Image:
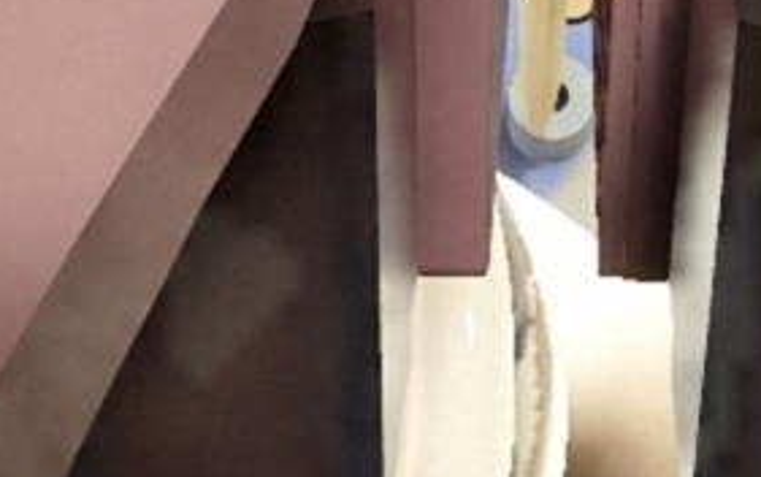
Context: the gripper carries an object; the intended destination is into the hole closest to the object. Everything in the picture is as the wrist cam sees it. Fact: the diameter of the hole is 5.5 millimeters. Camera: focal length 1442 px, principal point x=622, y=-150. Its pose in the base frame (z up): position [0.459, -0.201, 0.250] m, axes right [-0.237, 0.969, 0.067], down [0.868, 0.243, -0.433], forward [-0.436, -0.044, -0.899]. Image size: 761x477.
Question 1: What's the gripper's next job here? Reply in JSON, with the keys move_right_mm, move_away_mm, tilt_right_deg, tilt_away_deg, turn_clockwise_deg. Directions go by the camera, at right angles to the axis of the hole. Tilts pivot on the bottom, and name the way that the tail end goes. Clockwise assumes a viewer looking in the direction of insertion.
{"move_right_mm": 2.0, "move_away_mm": 7.1, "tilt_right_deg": 0, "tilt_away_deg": -2, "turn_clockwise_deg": 0}

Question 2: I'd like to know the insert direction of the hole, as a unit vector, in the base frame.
[0.00, 0.00, -1.00]

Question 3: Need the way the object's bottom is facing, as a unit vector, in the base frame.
[0.04, 0.01, -1.00]

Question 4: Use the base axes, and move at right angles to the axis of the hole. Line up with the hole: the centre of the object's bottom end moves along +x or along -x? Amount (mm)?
7.4 mm -x

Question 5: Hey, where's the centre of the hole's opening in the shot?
x=552, y=96

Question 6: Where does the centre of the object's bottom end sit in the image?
x=537, y=127

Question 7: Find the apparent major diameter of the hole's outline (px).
34

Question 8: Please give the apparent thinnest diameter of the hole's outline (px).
32

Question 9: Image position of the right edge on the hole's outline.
x=569, y=97

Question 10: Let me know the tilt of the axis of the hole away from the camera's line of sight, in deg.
16

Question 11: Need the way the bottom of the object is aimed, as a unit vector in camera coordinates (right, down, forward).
[-0.07, 0.47, 0.88]

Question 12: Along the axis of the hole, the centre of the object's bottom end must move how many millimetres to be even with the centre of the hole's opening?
6.4 mm

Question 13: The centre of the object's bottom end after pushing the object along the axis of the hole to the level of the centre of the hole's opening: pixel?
x=537, y=137

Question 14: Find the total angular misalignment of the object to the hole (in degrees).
2
